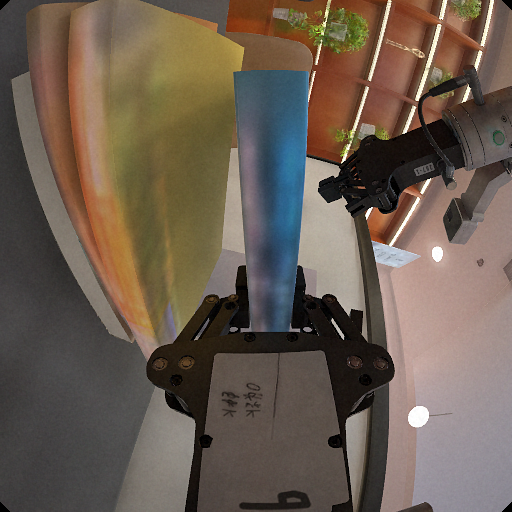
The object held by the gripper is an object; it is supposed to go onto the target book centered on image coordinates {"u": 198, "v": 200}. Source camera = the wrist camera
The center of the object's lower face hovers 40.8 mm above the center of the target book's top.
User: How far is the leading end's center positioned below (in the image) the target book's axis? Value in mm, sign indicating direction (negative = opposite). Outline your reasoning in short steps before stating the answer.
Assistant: Leading end at [256, 241], target book at [198, 200]
Gap along the axis ≈ 40.8 mm
Pushed straight on, it lands at [205, 229]
Its miss has a component of 26.7 px toward the bottom of the picture
Scale that way ≈ 1.39 px/mm
Offset = 26.7 / 1.39 = 19.2 mm
=> 19.2
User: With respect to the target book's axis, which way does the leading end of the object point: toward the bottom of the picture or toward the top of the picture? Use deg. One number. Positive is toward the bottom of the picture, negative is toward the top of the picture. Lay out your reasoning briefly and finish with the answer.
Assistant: Leading end at [256, 241]
20 mm back along its center line: [282, 240]
If it were straight, that would be at [281, 246]
The difference has a component of 6.0 px toward the top of the picture
At about 1.3 px/mm, that's 6.0 / 1.3 = 4.6 mm
Its rear end leans asin(4.6 / 20) = 13° that way, so its leading end points toward the bottom of the picture
=> 13
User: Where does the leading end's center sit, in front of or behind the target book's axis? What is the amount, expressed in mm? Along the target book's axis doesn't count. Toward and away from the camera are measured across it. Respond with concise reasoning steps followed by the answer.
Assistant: Leading end at [256, 241], target book at [198, 200]
Gap along the axis ≈ 40.8 mm
Pushed straight on, it lands at [205, 229]
Its miss has a component of 13.2 px away from the viewer
Scale that way ≈ 0.39 px/mm
Offset = 13.2 / 0.39 = 33.8 mm
=> behind, 33.8 mm
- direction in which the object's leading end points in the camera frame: [-1.00, 0.00, 0.05]
